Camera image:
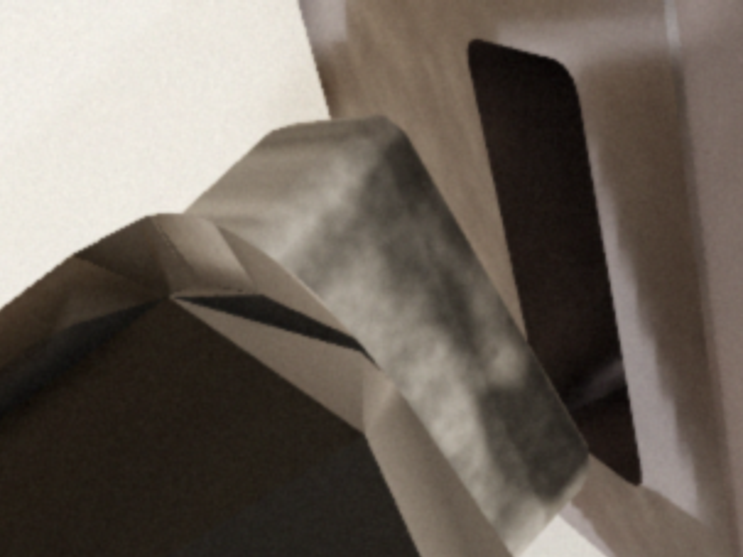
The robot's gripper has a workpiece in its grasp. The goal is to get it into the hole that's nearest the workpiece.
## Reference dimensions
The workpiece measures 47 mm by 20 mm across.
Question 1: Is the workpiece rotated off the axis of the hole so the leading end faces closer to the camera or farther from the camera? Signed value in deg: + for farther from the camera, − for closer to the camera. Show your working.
If it were straight, the workpiece would be seen about 71° from end-on
It's seen about 63° from end-on
Its back end leans 71 - 63 = 8° closer to the camera, so its leading end points farther from the camera
Answer: +8
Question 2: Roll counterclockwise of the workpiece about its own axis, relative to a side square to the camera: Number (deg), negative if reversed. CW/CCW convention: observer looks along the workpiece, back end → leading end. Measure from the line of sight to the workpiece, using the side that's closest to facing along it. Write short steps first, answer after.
Across its leading end, its midline runs from [339, 110] to [543, 447]
Square to the camera, that would run from [293, 141] to [608, 445]
So it's rolled about 30° clockwise
Answer: -30
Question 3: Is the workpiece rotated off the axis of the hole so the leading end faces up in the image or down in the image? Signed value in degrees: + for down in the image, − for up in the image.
-19
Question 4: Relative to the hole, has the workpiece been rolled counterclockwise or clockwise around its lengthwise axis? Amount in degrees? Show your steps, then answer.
Across its leading end, its midline runs from [339, 110] to [543, 447]
Matched to the hole, that would run from [355, 109] to [527, 442]
So it's rolled about 7° counterclockwise
Answer: counterclockwise, 7°
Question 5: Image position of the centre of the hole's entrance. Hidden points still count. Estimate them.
[556, 271]
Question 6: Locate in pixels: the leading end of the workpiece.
[450, 292]
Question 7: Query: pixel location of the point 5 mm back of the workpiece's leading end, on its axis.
[418, 324]
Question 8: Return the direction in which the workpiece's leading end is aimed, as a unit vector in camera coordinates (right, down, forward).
[0.69, -0.69, 0.22]
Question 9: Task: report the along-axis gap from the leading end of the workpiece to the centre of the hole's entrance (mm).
11.5 mm
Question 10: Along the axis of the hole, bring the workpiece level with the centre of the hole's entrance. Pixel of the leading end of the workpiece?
[547, 248]
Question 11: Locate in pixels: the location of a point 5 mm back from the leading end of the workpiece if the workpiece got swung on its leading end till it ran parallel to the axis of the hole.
[407, 312]
